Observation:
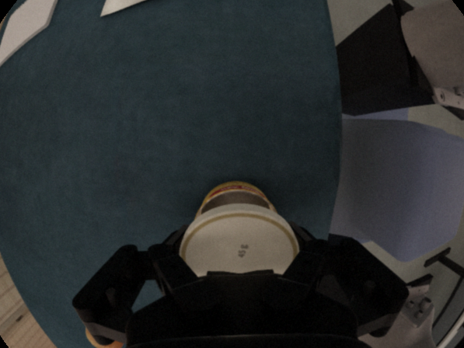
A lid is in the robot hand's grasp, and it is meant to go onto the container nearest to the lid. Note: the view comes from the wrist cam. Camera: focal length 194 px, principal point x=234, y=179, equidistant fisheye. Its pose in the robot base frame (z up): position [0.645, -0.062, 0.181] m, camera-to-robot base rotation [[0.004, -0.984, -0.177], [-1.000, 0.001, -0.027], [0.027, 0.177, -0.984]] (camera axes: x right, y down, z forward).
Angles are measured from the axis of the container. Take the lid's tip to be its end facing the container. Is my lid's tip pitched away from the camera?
No.

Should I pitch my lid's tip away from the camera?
Yes.

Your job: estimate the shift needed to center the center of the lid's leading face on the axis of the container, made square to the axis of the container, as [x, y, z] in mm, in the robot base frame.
[0.3, 0.0, 0.0]

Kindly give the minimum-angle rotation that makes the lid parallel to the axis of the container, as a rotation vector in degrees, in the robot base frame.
[1, 9, 0]

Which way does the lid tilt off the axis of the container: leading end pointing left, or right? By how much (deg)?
right, 2 deg

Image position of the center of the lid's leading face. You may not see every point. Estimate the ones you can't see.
x=239, y=254

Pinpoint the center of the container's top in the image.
x=237, y=232

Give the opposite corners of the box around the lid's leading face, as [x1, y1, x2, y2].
[182, 203, 295, 289]

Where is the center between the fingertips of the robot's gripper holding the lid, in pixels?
x=238, y=233

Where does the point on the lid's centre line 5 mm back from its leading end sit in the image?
x=239, y=259

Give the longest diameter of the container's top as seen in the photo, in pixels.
88 px

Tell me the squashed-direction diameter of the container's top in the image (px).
78 px

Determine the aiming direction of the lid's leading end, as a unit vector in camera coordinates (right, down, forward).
[-0.01, -0.32, 0.95]

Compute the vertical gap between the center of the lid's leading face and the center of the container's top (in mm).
34.2 mm

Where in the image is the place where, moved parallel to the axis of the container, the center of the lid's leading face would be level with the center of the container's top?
x=237, y=232

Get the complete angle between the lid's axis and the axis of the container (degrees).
9 deg
